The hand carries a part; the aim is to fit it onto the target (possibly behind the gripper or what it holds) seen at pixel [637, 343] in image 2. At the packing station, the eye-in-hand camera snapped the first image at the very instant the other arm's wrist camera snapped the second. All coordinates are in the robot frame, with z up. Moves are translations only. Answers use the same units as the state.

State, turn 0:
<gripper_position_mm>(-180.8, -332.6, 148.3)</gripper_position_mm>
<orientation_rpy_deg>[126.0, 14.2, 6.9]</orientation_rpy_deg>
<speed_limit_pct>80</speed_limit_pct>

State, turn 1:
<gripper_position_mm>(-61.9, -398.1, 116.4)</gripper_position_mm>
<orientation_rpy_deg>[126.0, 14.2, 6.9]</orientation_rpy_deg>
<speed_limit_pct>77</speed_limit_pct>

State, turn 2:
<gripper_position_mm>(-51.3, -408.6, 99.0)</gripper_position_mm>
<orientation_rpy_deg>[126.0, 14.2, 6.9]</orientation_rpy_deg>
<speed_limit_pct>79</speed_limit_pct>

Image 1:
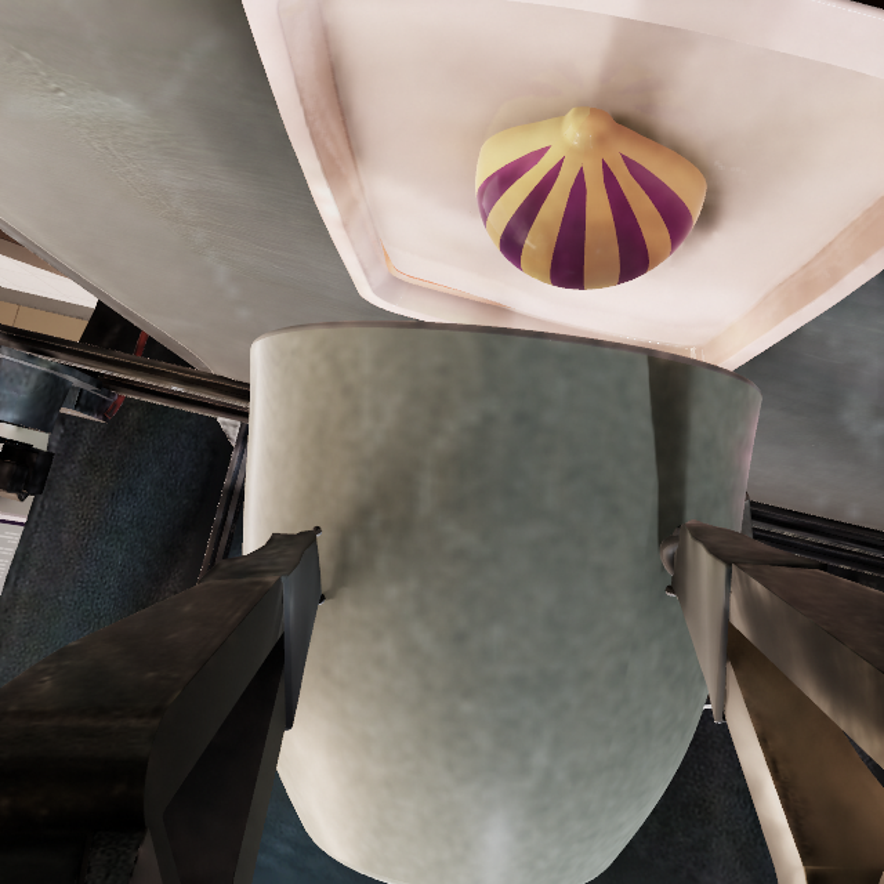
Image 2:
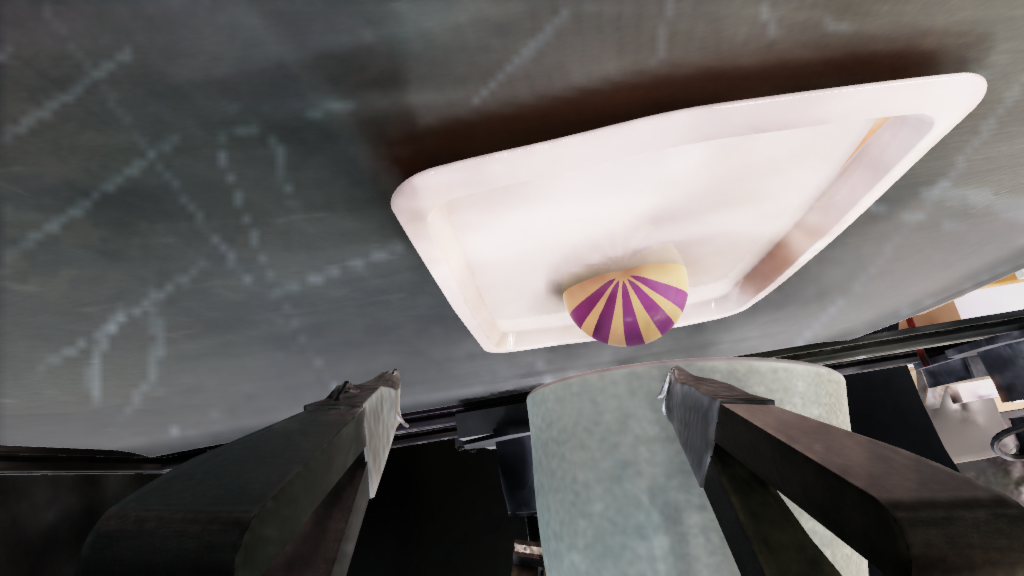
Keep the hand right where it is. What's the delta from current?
(0.0, 0.0, 0.0)
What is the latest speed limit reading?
79%
